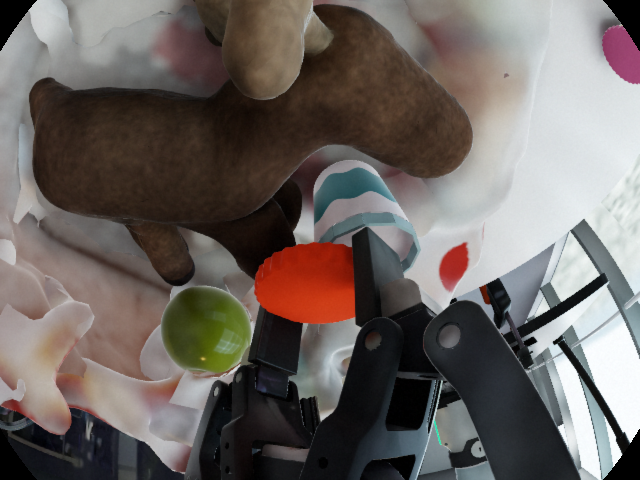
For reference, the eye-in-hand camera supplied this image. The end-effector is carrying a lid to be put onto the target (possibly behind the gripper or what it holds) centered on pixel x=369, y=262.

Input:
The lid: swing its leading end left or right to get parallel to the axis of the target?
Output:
Left
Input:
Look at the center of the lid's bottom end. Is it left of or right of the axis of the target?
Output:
Left
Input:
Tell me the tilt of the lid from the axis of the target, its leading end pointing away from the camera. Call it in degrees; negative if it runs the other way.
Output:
0
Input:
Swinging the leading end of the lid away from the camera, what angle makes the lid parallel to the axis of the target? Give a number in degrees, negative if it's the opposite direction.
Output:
0
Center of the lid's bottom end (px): [319, 282]
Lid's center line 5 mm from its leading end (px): [319, 293]
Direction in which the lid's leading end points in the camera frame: [-0.03, -0.74, 0.67]
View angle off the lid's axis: 58 degrees
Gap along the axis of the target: 4.4 mm
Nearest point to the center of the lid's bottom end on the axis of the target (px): [371, 270]
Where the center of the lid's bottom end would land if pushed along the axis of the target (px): [318, 273]
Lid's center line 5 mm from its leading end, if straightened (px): [320, 292]
